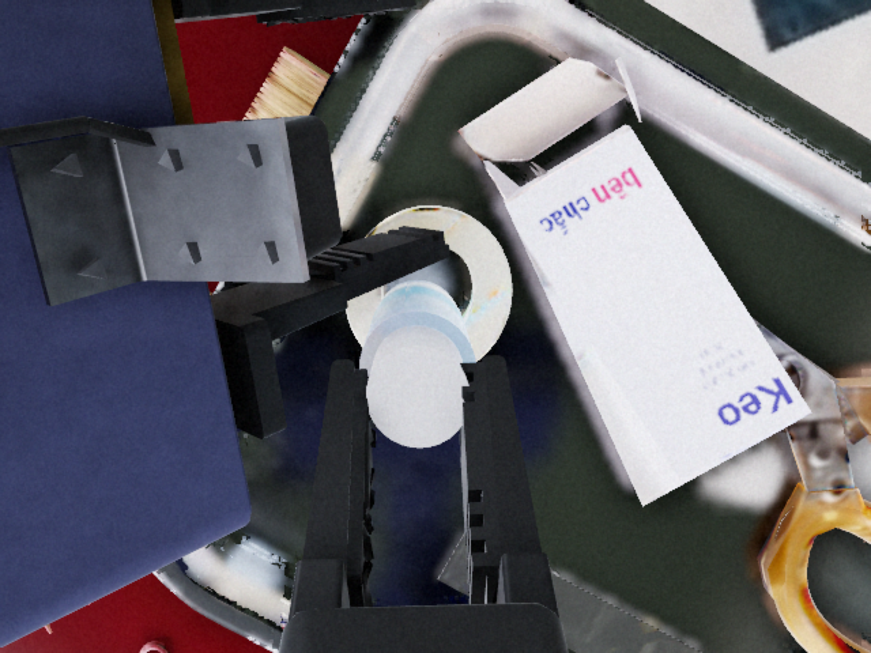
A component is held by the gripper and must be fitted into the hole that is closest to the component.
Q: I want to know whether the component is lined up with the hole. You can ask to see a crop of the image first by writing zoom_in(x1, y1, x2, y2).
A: zoom_in(310, 230, 520, 440)
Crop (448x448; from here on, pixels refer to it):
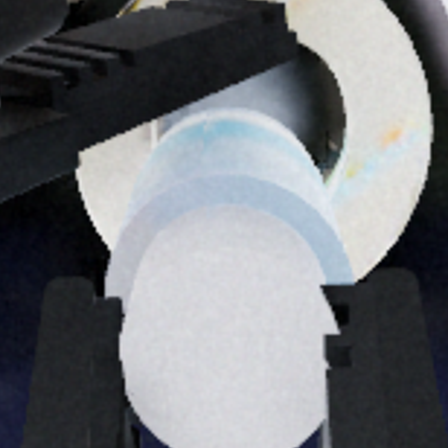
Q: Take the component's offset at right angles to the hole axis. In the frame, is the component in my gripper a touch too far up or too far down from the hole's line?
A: down
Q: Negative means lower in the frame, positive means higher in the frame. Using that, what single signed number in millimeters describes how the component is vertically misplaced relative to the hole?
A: -4.1 mm
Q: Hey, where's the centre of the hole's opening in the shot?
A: [252, 136]
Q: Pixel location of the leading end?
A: [230, 196]
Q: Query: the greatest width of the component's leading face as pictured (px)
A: 182 px
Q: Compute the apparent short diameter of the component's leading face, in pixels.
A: 175 px
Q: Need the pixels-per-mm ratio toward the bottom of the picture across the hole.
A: 7.6
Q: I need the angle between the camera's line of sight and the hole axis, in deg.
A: 6 deg
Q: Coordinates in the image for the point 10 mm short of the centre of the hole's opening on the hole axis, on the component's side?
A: [253, 144]
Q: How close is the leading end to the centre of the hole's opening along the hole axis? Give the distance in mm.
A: Can't tell exactly from nearly end-on: about 16 to 43 mm. A side view would settle it.
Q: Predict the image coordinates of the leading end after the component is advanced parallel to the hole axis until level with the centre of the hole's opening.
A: [228, 167]
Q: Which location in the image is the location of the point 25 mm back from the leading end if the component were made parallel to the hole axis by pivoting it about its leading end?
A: [232, 228]
